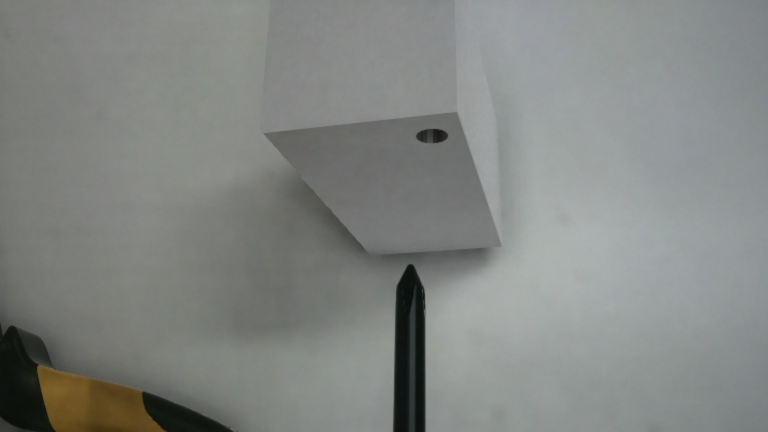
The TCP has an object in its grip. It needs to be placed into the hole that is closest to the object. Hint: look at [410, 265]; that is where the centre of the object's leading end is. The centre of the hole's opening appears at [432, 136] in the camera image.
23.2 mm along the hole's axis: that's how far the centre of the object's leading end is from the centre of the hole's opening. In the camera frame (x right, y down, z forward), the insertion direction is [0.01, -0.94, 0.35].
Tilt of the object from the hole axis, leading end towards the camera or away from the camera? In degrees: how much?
5° away
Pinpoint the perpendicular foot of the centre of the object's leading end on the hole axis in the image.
[433, 269]
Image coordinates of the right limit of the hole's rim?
[448, 136]
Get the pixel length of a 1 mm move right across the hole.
6.0
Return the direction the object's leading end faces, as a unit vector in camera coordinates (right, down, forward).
[0.03, -0.90, 0.43]
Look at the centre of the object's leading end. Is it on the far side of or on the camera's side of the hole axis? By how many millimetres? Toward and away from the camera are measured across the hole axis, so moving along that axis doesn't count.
2.2 mm to the camera's side
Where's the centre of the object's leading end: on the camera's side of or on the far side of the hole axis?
Camera's side
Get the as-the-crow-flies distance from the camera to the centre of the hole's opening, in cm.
12.6 cm
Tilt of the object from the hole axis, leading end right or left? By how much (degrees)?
1° right
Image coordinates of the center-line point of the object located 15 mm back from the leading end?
[409, 360]
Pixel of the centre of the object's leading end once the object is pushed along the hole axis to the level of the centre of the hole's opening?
[410, 130]
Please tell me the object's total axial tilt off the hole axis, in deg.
5
